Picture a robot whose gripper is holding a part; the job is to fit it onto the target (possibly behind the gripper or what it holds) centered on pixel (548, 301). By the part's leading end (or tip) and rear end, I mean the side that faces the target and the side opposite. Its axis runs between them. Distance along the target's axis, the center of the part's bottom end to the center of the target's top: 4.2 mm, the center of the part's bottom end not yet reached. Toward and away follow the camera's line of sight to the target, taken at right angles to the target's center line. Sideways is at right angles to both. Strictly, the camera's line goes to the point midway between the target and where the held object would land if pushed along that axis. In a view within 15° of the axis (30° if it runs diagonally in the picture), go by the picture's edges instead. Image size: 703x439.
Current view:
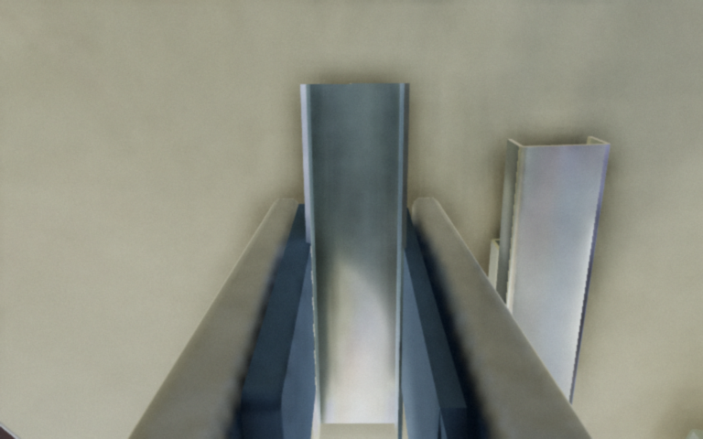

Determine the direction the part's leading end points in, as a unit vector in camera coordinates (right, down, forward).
[0.00, -0.27, 0.96]
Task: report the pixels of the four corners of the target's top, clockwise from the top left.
(519, 145), (614, 142), (572, 426), (495, 428)
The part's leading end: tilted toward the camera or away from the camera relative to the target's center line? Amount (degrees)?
Away, 4°
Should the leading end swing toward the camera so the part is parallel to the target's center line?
Yes
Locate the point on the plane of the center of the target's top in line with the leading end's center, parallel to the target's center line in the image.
(356, 256)
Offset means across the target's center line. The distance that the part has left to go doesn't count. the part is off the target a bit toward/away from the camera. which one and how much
toward, 19 mm
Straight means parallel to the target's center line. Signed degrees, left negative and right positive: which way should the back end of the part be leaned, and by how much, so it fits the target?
-2°
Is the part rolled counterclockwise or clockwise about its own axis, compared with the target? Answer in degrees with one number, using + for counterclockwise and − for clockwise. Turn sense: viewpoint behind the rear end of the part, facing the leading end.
-1
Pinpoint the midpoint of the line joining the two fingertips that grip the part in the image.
(356, 263)
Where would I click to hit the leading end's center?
(356, 268)
